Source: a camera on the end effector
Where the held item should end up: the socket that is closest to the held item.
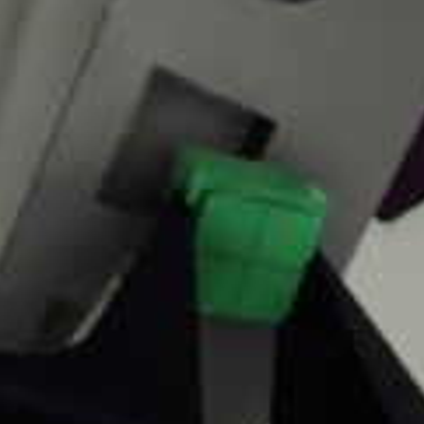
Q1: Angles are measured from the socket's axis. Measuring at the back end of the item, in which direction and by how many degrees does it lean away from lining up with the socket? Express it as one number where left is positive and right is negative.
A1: +8°

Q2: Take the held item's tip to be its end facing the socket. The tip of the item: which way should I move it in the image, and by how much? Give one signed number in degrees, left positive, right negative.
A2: 8°

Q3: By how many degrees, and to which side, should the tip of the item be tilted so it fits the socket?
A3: 8° to the left

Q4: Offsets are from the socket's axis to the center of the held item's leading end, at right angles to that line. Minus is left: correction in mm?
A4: -8 mm

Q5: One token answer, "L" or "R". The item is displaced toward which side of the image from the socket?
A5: R

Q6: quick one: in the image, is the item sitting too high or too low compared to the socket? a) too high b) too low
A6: b

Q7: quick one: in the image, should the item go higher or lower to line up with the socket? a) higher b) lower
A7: a

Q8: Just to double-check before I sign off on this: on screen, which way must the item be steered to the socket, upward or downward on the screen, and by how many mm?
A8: Upward, 15 mm

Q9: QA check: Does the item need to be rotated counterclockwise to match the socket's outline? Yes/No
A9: No

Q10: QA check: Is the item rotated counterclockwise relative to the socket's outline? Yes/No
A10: Yes

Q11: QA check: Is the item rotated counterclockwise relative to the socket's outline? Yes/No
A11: Yes

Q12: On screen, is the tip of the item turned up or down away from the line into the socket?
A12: up

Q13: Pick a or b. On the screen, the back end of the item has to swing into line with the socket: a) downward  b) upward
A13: b

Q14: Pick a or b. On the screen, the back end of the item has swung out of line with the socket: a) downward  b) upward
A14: a
